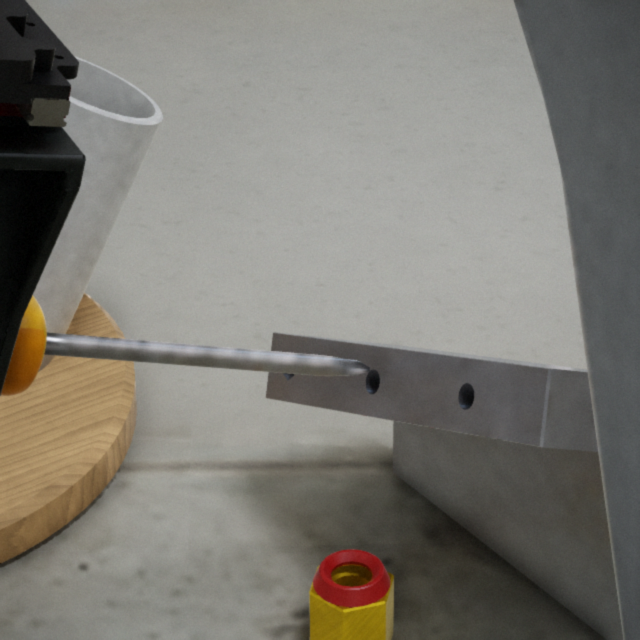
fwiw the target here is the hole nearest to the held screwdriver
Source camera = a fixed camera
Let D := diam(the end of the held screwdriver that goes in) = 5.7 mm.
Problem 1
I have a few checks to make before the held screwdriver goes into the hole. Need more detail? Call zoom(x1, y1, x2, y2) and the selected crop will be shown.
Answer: zoom(310, 340, 410, 440)
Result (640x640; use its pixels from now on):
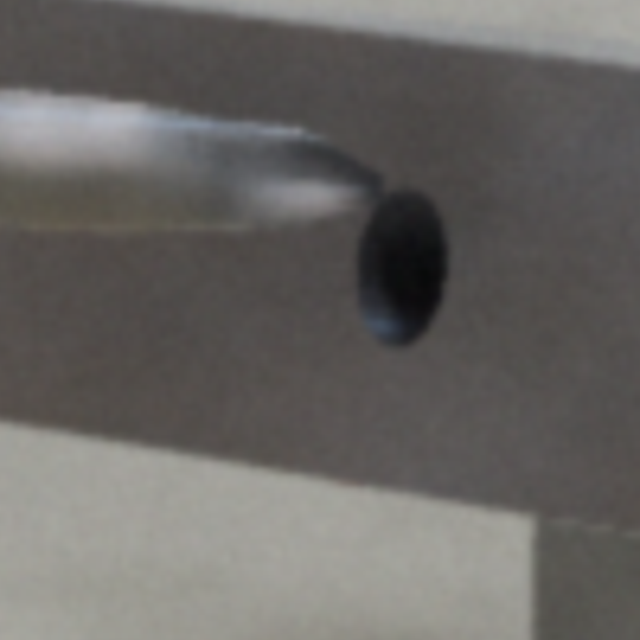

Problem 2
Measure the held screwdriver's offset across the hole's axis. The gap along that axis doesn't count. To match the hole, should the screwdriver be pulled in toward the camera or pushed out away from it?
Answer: Pushed out

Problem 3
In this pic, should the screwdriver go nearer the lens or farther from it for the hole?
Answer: Farther

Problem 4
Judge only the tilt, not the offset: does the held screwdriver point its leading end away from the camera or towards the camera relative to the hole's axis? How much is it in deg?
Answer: Towards, 2°

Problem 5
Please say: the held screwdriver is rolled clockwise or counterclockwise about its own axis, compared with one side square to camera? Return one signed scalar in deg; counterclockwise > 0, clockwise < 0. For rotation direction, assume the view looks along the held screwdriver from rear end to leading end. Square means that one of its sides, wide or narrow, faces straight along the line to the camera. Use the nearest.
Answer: 3

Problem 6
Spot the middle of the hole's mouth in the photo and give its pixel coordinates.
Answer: [401, 268]

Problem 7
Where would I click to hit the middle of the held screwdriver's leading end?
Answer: [380, 188]

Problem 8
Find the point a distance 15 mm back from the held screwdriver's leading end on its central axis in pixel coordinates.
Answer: [84, 164]

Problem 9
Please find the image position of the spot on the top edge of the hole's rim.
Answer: [409, 187]

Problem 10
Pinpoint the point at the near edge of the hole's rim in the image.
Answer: [446, 272]

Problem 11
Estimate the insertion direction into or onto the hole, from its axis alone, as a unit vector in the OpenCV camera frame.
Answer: [0.84, 0.09, 0.54]

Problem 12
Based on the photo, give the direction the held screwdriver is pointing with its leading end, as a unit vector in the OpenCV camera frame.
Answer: [0.85, 0.08, 0.51]

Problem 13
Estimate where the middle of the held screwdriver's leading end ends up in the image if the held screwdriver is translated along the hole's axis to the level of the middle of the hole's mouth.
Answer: [432, 193]

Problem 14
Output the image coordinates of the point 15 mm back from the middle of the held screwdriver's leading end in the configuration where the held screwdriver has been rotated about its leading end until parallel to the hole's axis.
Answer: [90, 160]

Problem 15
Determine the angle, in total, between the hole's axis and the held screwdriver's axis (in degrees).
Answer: 2°
